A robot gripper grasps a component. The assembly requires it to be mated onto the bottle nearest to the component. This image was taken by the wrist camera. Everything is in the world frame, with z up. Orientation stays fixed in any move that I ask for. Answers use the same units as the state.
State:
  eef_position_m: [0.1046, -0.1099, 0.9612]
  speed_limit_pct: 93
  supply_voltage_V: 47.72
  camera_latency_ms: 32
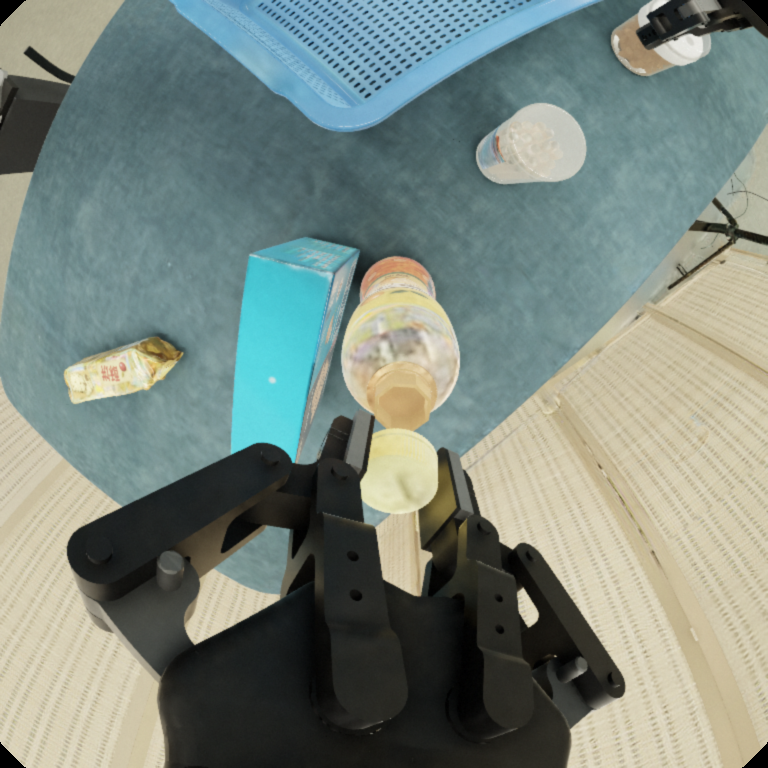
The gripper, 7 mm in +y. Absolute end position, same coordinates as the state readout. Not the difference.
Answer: [0.1046, -0.1029, 0.9612]
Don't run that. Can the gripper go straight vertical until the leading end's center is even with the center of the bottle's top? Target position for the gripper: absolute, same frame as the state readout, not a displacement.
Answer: [0.1046, -0.1099, 0.9379]
